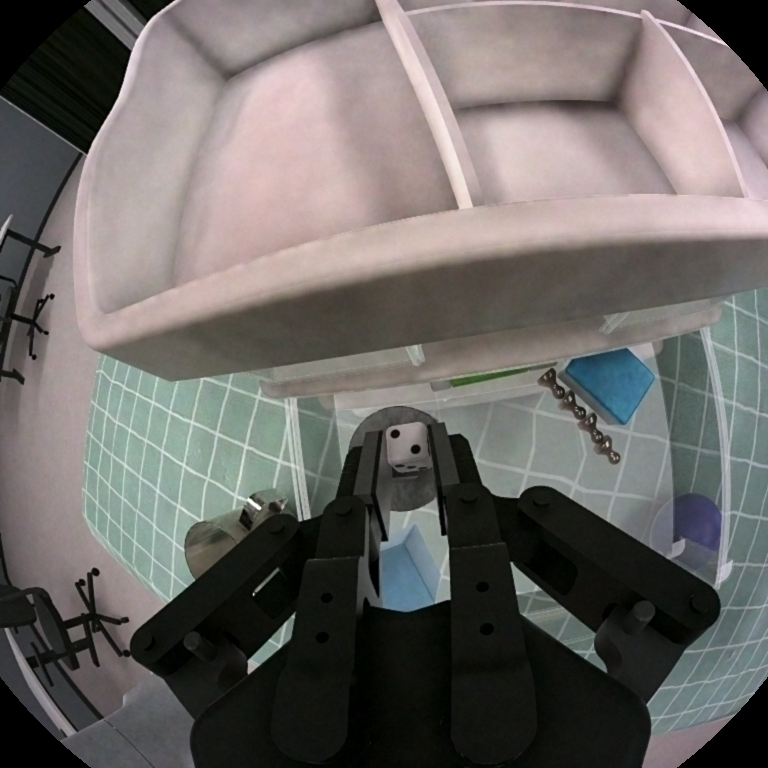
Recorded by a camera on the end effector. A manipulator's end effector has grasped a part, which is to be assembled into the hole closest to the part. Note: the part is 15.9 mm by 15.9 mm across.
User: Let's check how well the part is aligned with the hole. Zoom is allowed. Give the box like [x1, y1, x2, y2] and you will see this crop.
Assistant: [350, 370, 510, 530]
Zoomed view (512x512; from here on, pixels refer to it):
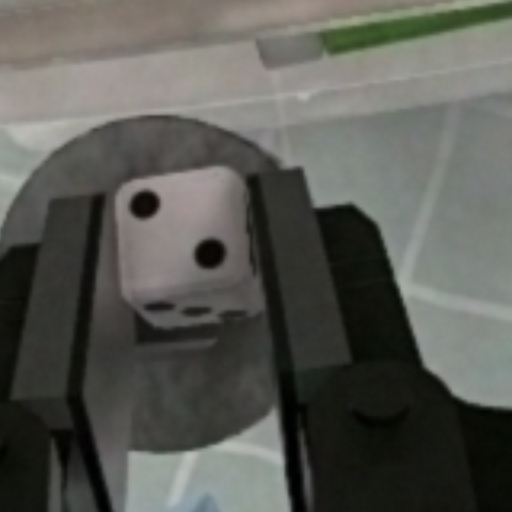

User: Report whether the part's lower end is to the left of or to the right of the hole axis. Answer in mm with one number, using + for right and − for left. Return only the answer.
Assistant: 9.4

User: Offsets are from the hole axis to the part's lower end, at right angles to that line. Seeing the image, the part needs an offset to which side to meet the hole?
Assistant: The left

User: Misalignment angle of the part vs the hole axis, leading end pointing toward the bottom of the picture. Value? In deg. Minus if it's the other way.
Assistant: 21

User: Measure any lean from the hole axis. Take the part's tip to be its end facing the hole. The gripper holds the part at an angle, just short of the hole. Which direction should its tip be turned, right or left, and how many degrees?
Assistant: Left, 4 degrees

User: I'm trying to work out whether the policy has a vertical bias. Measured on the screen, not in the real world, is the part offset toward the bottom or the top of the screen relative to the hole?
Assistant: Top

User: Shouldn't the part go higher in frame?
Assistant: No
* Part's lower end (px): (205, 269)
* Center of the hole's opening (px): (154, 286)
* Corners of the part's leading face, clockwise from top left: (145, 223), (258, 205), (269, 317), (152, 333)
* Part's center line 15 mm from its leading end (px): (178, 231)
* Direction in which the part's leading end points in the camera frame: [0.30, 0.48, 0.82]

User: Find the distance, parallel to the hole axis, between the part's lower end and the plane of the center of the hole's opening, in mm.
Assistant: Can't tell exactly when looking along the axis: roughly 7 to 23 mm. A look from the side would settle it.
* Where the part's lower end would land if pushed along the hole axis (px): (219, 263)
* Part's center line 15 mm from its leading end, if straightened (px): (186, 278)
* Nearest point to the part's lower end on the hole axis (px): (135, 294)
